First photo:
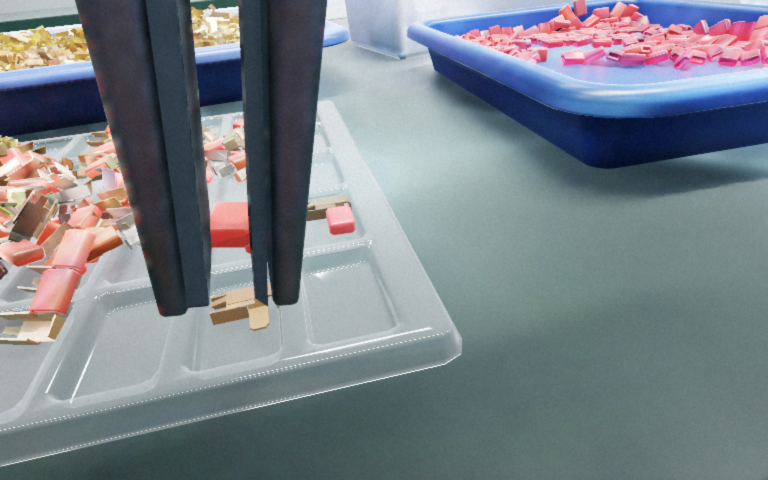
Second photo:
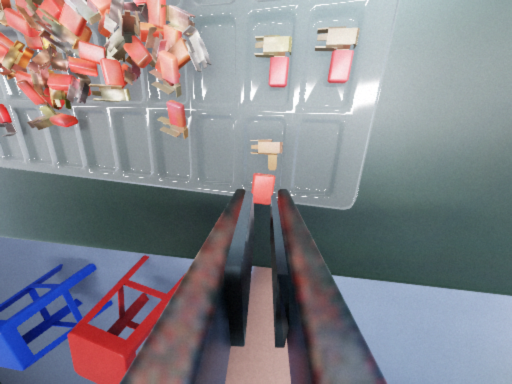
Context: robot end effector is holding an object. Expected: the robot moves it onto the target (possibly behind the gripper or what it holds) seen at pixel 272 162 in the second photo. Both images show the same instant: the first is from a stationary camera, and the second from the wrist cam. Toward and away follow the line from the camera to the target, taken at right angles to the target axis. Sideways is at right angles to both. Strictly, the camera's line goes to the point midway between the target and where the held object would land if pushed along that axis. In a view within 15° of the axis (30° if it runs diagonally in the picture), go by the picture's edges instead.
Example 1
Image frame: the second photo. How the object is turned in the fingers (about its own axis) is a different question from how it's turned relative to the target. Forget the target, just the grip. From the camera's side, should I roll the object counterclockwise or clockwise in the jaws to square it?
counterclockwise

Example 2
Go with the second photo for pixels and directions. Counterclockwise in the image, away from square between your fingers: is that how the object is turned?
No

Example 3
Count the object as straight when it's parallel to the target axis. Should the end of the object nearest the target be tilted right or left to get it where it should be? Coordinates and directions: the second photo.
right

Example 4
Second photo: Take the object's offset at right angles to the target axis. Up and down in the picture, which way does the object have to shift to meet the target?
Up

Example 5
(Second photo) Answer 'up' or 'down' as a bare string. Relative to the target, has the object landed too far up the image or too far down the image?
down

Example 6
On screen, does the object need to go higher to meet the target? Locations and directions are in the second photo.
Yes
